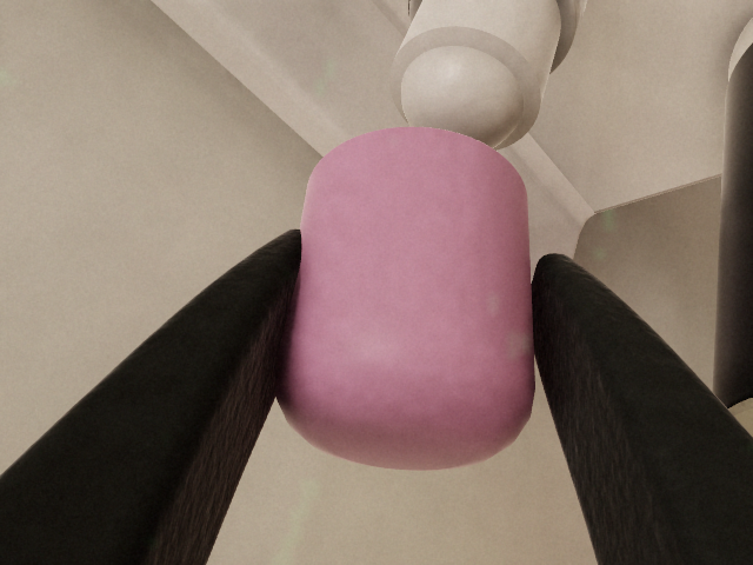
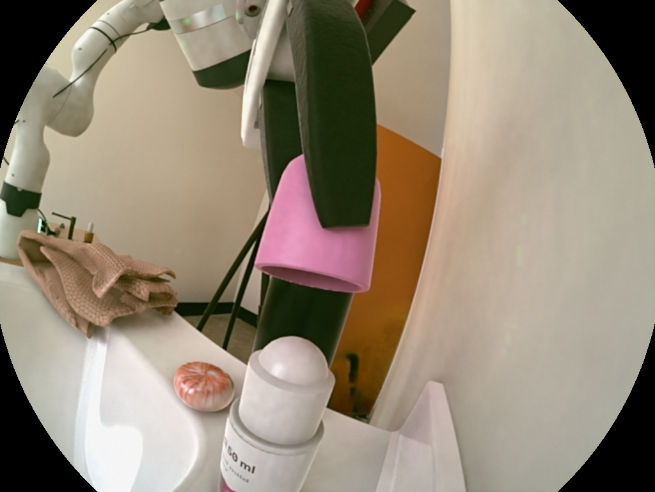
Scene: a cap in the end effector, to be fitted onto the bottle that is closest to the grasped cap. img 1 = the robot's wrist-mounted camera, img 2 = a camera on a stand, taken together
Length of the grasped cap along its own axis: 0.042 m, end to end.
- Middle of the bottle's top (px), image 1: (447, 135)

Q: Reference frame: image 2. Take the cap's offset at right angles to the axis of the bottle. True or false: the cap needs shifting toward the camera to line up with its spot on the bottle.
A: False

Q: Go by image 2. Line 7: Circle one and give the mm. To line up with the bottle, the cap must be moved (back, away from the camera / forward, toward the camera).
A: Back, away from the camera, 1.4 mm
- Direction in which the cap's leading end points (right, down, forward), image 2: [-0.19, 0.94, -0.29]
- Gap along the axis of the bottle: 20.5 mm
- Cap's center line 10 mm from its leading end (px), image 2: (317, 250)
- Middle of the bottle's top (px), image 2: (301, 340)
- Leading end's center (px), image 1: (415, 206)
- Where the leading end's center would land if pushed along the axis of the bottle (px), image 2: (294, 339)
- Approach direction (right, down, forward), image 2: [-0.28, 0.96, -0.07]

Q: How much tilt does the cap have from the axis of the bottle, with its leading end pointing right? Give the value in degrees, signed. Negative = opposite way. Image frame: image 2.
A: 4

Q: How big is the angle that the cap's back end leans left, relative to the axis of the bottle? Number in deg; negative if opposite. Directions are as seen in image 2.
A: 4
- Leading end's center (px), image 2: (311, 280)

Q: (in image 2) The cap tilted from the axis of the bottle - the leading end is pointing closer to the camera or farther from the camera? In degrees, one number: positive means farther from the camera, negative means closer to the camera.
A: -13
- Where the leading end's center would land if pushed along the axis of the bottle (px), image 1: (446, 124)

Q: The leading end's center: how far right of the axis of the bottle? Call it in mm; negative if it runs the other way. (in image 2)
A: -2.2

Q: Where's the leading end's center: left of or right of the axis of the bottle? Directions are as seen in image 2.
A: Left
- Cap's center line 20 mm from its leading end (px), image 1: (408, 310)
